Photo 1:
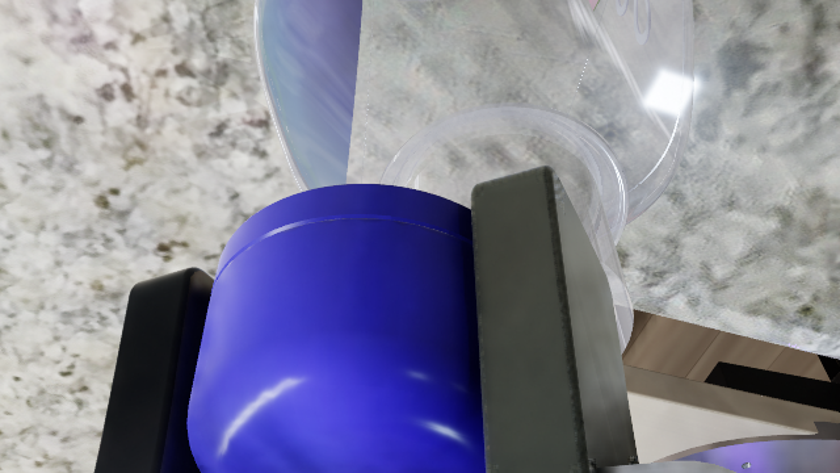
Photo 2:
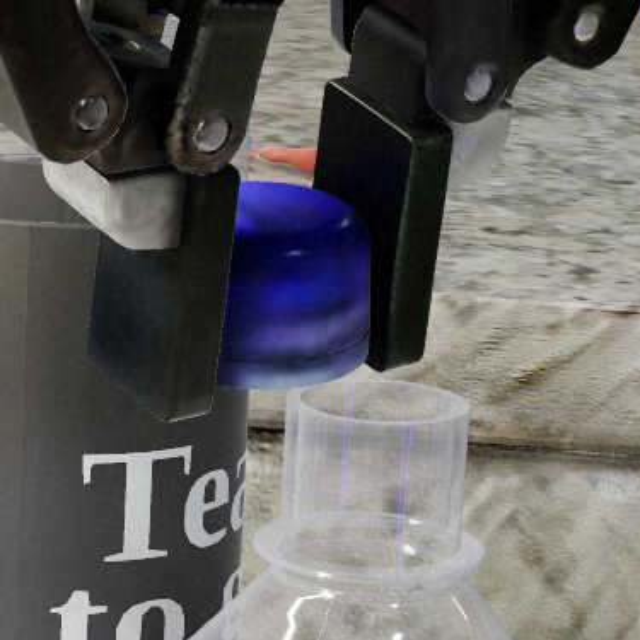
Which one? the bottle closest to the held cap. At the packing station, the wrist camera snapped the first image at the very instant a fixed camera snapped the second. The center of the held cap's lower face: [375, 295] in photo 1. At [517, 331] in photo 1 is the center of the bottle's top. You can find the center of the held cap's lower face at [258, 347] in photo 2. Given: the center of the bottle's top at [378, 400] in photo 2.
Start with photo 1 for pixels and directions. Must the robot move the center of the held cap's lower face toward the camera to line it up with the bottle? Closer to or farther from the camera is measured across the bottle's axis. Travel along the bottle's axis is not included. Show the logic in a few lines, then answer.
Photo 1: leading end at [375, 295], bottle at [517, 331]
Photo 2: leading end at [258, 347], bottle at [378, 400]
Let g be the gap along the axis, d the offset away from photo 1's camera, and s the offset to the right in photo 1
s ≈ -14.5 mm
In photo 1 it looks -5.1 mm out along the axis: 0.7 g + 0.71 d + 0.07 s = -5.1
In photo 2 it looks 6.4 mm out along the axis: 0.97 g - 0.24 d + 0.08 s = 6.4
Solving: g = 5.1 mm, d = -10.8 mm
Answer: No
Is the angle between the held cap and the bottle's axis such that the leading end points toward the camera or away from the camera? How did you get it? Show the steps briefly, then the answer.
If it were straight, the held cap would be seen about 42° from end-on
It's seen about 51° from end-on
Its rear end leans 51 - 42 = 9° away from the camera, so its leading end points toward the camera
Answer: Toward
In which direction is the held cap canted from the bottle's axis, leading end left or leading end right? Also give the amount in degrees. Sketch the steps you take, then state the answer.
Leading end at [375, 295]
10 mm back along its center line: [367, 381]
If it were straight, that would be at [371, 371]
The difference has a component of 5.3 px left
At about 11.13 px/mm, that's 5.3 / 11.13 = 0.5 mm
Its rear end leans asin(0.5 / 10) = 3° that way, so its leading end points right
Answer: Right, 3°
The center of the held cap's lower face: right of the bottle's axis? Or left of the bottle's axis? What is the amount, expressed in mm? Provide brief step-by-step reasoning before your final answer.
Leading end at [375, 295], bottle at [517, 331]
Gap along the axis ≈ 5.1 mm
Pushed straight on, it lands at [376, 262]
Its miss has a component of 137.0 px left
Scale that way ≈ 9.45 px/mm
Offset = 137.0 / 9.45 = 14.5 mm
Answer: Left, 14.5 mm
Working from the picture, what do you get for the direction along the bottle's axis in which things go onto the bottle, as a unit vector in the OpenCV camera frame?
[-0.01, -0.62, 0.78]
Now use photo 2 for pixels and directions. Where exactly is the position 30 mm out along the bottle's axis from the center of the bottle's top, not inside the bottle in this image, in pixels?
[390, 186]
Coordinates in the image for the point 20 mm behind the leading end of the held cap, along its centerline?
[263, 212]
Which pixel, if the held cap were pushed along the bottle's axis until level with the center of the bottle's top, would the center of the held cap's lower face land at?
[256, 383]
